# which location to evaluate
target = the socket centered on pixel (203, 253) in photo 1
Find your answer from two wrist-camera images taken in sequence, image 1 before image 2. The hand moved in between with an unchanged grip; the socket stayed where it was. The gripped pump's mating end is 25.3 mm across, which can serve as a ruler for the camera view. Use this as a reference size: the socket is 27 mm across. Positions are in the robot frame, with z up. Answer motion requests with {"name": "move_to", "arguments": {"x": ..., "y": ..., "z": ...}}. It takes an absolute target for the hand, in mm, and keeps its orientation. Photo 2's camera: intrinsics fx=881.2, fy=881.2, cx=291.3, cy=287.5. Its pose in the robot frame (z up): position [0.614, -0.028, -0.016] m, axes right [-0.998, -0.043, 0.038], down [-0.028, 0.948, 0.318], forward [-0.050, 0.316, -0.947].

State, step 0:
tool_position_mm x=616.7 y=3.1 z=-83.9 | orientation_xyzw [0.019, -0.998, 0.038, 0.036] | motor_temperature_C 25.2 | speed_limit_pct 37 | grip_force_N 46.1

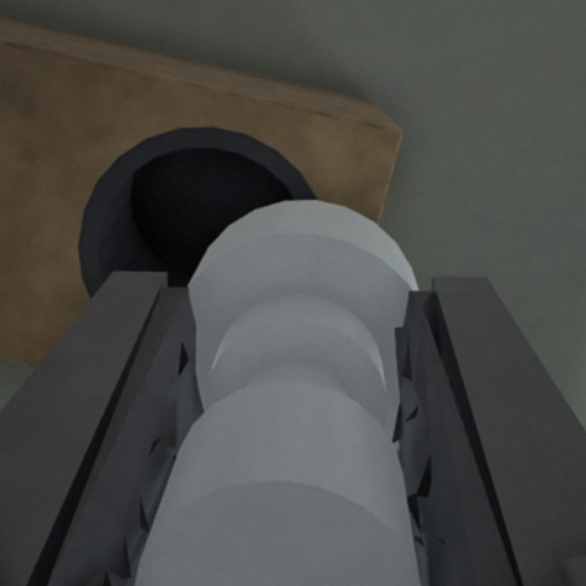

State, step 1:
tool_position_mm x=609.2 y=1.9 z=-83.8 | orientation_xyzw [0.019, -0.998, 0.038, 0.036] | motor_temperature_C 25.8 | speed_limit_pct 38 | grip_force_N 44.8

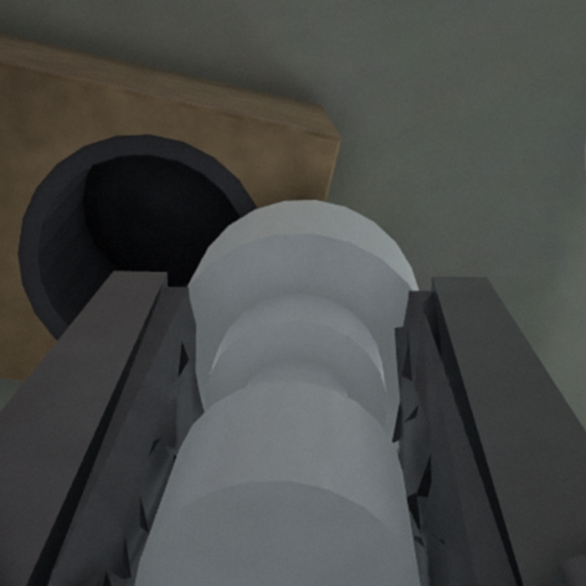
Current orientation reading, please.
[0.019, -0.998, 0.038, 0.036]
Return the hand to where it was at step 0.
{"name": "move_to", "arguments": {"x": 616.7, "y": 3.1, "z": -83.9}}
